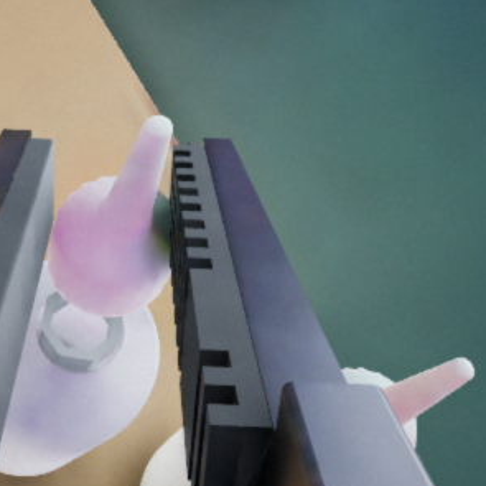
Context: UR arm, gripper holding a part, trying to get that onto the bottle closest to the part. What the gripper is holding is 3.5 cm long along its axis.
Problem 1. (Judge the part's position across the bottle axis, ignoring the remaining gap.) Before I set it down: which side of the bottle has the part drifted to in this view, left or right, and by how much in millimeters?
Right, 1 millimeter
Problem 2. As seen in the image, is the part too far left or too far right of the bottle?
Too far right
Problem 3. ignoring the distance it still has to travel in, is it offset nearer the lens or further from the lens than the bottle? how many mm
further from the lens, 4 mm
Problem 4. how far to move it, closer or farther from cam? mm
closer, 4 mm
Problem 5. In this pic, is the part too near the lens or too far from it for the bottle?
Too far
